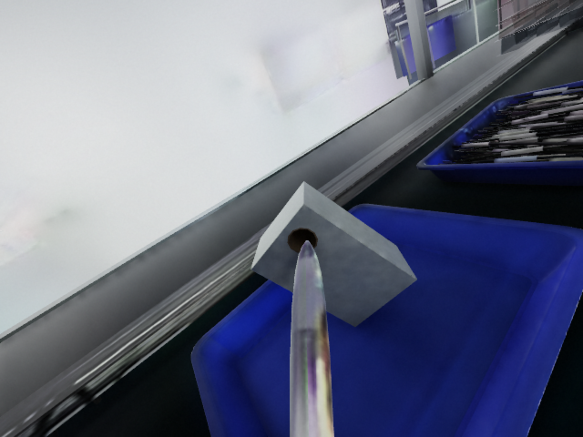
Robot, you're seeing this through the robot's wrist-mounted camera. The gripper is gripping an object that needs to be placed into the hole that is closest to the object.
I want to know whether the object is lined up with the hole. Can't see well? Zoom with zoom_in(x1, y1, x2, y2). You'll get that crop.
zoom_in(240, 200, 340, 300)
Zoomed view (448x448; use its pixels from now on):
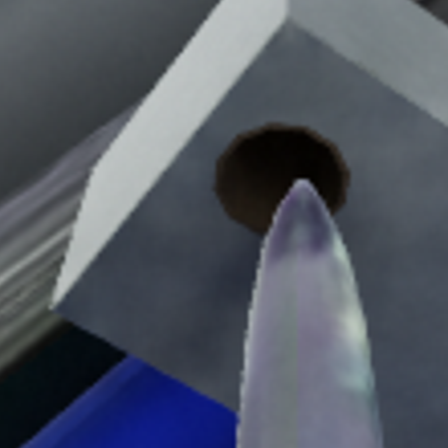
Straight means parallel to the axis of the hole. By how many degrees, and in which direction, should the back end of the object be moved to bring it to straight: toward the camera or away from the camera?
3°, toward the camera
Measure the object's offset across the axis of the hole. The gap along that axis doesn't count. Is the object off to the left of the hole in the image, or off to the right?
It's off to the right.
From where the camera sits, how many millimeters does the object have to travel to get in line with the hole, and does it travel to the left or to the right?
2.8 mm, to the left
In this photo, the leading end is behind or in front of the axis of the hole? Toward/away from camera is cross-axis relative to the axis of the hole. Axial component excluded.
In front
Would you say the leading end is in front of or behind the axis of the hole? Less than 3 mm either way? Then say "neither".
neither
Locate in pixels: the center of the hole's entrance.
(281, 181)
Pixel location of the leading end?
(302, 184)
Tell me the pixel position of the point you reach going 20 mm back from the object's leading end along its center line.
(304, 288)
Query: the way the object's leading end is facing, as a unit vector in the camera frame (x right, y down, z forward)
[0.04, -0.51, 0.86]
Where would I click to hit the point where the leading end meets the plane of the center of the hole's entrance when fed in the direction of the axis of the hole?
(301, 171)
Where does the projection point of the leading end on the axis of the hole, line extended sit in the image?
(281, 195)
